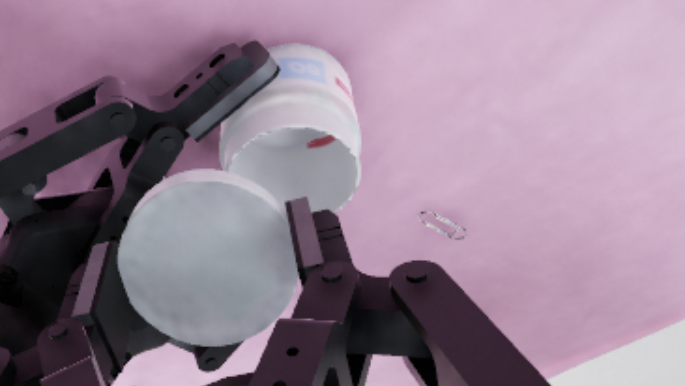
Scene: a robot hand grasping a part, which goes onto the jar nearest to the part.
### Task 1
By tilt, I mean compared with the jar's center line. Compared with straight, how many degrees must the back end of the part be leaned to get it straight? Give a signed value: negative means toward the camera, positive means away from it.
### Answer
+24°

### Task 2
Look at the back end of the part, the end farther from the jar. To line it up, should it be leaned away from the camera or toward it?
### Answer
Away

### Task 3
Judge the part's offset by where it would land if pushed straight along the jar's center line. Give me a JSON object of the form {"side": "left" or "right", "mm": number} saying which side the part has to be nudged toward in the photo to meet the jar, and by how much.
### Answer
{"side": "right", "mm": 26.7}

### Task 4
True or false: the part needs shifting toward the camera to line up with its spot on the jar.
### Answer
True
